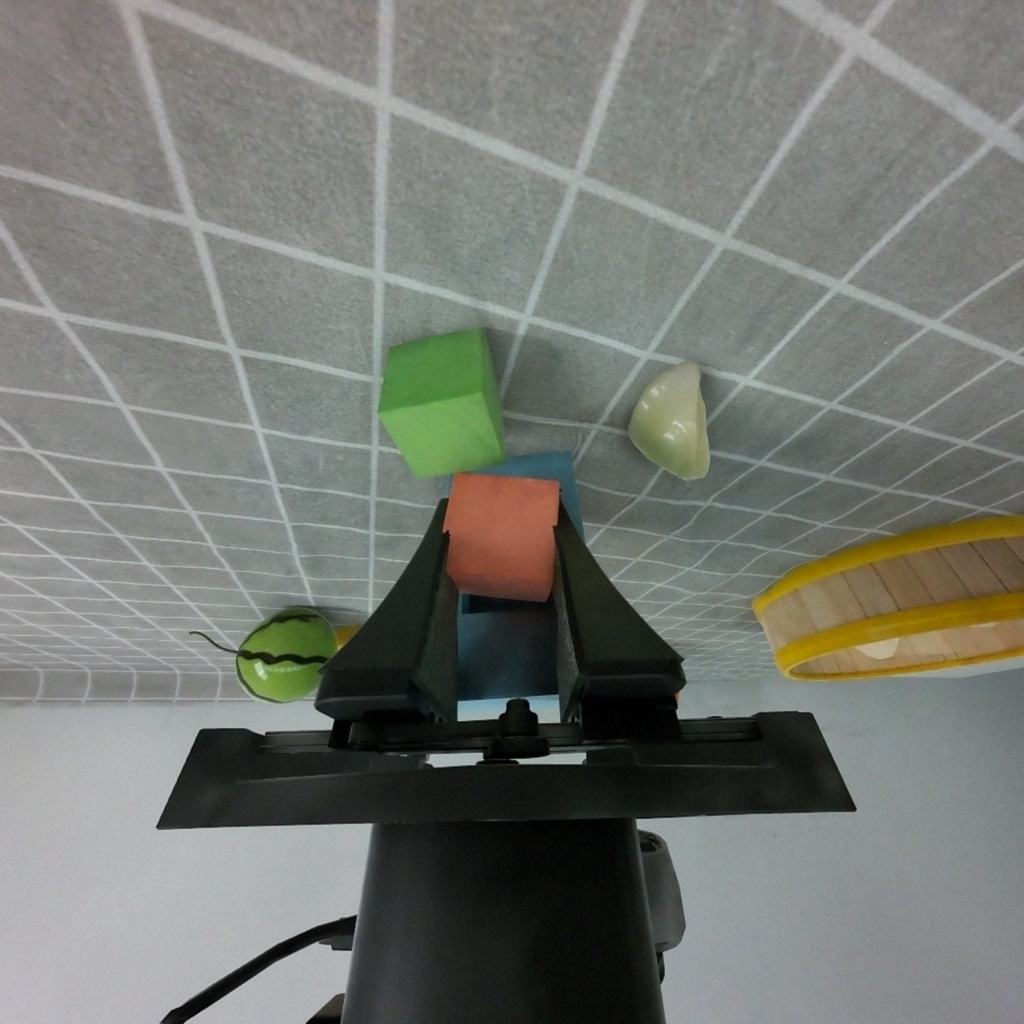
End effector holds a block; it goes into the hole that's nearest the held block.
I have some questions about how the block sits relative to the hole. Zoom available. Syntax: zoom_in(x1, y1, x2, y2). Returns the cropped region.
zoom_in(380, 450, 600, 670)
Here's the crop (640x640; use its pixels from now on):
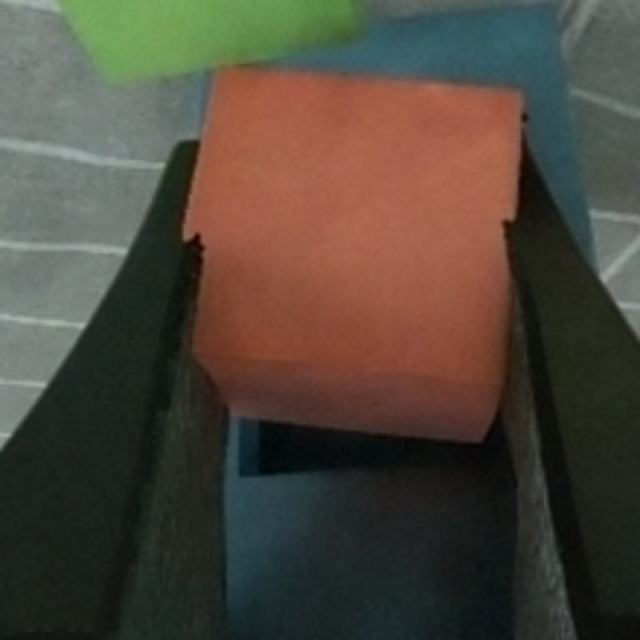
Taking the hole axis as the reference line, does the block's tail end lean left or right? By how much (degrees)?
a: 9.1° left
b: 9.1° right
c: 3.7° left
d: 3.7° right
d
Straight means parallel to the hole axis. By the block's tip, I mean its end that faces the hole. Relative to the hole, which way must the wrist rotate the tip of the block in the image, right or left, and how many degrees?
Right, 3.7 degrees
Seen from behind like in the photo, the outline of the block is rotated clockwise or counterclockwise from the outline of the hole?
clockwise
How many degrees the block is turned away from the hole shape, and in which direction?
9.4° clockwise
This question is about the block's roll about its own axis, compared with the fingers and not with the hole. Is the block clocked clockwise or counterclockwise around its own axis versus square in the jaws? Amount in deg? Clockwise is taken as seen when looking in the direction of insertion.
8.0° clockwise
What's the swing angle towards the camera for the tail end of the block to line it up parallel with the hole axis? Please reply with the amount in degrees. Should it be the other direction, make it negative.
-12.2
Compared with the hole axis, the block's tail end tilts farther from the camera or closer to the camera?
Closer
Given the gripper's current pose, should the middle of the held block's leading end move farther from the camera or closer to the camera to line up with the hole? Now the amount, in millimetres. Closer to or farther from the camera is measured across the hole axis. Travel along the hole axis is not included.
2.5 mm closer
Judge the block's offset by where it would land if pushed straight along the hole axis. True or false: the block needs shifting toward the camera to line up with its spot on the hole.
True
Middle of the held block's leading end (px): (363, 305)
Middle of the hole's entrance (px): (372, 341)
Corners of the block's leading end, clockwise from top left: (254, 180), (501, 202), (483, 444), (214, 416)
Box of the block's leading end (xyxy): [214, 180, 501, 444]
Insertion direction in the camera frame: [0.16, 0.54, 0.83]
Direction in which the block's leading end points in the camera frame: [0.02, 0.39, 0.92]
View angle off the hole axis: 26.6°
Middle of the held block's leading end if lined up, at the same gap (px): (364, 323)
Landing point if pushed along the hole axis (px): (370, 325)
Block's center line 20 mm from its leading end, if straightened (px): (334, 231)
